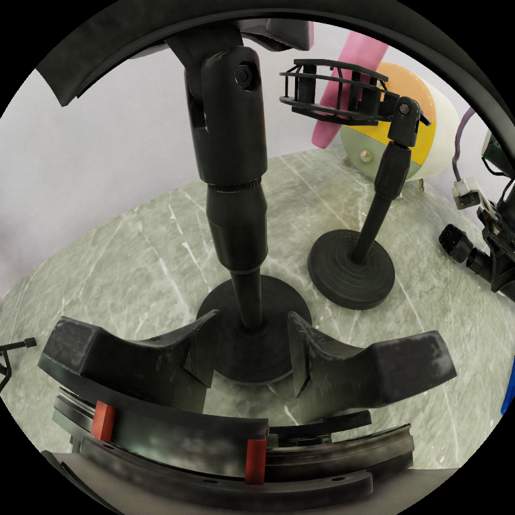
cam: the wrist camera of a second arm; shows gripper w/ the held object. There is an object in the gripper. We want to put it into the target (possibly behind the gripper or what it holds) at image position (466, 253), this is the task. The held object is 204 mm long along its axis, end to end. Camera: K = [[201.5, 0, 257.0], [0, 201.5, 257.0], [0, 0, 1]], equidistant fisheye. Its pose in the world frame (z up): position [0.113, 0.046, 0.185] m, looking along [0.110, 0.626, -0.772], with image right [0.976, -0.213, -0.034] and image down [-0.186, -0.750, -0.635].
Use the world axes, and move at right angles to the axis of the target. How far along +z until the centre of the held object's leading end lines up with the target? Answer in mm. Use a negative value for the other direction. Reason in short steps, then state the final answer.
Move down in the image ≈ 2.5 mm, along [-0.39, -0.12, -0.91]
Move farther from the camera ≈ 3.6 mm, along [0.84, 0.36, -0.41]
z: 2.5 × -0.91 + 3.6 × -0.41 = -3.8 mm
Final answer: -3.8
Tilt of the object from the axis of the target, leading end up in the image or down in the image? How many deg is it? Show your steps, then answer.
Leading end at x=471, y=257
30 mm back along its center line: x=483, y=265
If it were straight, that would be at x=482, y=269
The difference has a component of 3.6 px up in the image
At about 0.58 px/mm, that's 3.6 / 0.58 = 6.2 mm
Its back end leans asin(6.2 / 30) = 12° that way, so its leading end points down in the image
Final answer: 12° down
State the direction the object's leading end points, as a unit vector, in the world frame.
[-0.56, 0.82, -0.10]
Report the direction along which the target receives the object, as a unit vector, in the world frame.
[-0.37, 0.93, 0.04]
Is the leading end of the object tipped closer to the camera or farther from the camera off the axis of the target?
closer
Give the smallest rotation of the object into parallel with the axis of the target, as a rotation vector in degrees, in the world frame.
[7, 3, -12]
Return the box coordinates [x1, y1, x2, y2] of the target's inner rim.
[459, 244, 473, 263]
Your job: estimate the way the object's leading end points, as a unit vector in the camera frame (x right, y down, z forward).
[-0.72, -0.45, 0.53]
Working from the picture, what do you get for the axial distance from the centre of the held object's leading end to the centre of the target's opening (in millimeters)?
9.9
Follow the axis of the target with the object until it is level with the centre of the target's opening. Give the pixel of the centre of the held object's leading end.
x=467, y=253
